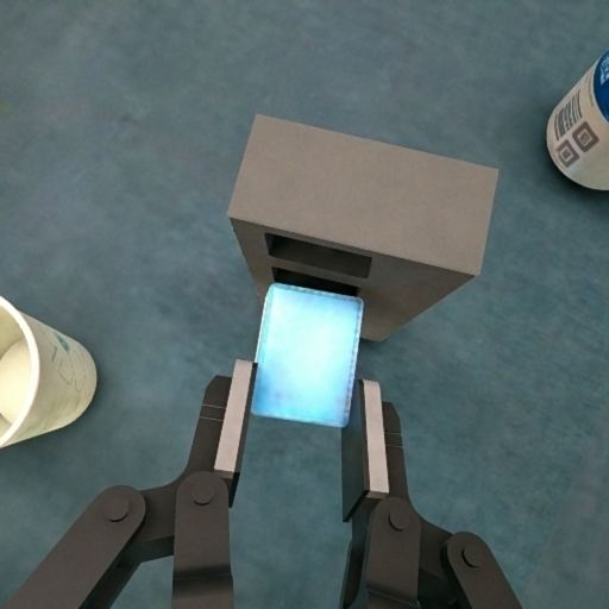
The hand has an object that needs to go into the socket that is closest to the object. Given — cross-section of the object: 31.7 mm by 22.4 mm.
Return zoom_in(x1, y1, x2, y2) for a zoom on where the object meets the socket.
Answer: zoom_in(220, 230, 460, 470)
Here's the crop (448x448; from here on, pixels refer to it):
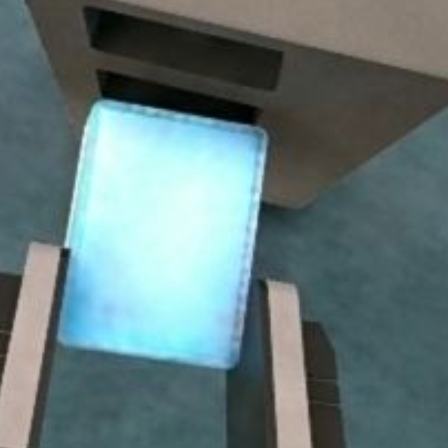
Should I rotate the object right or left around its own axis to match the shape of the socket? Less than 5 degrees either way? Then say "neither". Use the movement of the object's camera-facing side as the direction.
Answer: Left
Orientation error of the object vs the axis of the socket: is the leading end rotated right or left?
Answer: Left
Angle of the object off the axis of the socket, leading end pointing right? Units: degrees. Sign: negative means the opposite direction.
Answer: -5
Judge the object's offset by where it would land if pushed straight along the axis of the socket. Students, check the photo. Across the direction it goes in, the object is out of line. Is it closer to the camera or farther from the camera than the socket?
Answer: Closer
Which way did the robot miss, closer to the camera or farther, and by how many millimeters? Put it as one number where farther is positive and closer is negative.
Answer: -8.4 mm
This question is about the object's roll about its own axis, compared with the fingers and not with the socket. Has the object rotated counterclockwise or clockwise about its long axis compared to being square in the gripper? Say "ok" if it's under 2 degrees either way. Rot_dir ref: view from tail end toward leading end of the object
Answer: ok
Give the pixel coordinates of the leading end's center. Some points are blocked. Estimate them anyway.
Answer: (173, 123)
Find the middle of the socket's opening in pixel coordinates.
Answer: (177, 102)
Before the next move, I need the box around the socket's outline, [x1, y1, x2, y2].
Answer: [95, 67, 264, 133]
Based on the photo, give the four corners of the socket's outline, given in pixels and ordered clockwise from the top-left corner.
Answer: (95, 67), (264, 108), (250, 133), (101, 97)
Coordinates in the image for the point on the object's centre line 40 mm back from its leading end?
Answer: (141, 339)
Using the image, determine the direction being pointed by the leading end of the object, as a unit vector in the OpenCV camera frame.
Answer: [0.15, -0.97, 0.19]
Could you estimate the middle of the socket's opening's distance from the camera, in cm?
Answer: 17.8 cm
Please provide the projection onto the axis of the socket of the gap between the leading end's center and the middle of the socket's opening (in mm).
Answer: 6.1 mm
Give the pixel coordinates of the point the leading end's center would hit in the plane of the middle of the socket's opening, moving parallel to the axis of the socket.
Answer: (181, 92)
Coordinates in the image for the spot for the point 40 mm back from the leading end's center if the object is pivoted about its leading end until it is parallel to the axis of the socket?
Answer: (121, 335)
